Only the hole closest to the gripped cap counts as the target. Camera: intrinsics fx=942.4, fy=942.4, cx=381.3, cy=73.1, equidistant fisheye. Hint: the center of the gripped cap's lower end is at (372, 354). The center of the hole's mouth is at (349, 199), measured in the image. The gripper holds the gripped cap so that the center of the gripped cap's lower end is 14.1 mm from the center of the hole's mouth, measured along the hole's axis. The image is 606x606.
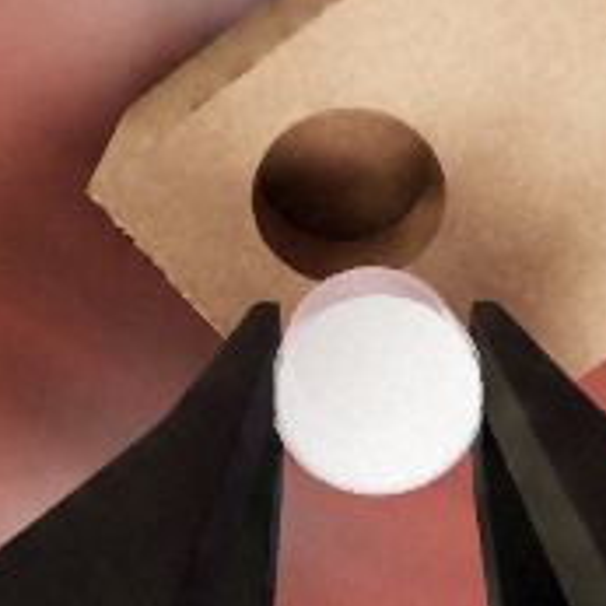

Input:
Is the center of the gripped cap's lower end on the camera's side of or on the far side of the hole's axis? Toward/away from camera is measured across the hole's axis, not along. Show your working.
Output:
Leading end at (372, 354), hole at (349, 199)
Gap along the axis ≈ 14.1 mm
Pushed straight in, it lands at (365, 304)
Its miss has a component of 105.9 px away from the camera
Scale that way ≈ 5.88 px/mm
Offset = 105.9 / 5.88 = 18.0 mm
So: Far side
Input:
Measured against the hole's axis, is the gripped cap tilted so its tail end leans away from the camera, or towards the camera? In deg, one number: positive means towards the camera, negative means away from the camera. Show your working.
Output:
If it were straight, the gripped cap would be seen about 34° from end-on
It's seen about 11° from end-on
Its tail end leans 34 - 11 = 23° towards the camera, so its leading end points away from the camera
So: 23
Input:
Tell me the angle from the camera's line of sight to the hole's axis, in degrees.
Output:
24
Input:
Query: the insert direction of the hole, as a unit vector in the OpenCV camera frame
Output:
[-0.09, -0.28, 0.95]
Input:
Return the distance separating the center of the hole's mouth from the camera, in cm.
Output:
13.8 cm
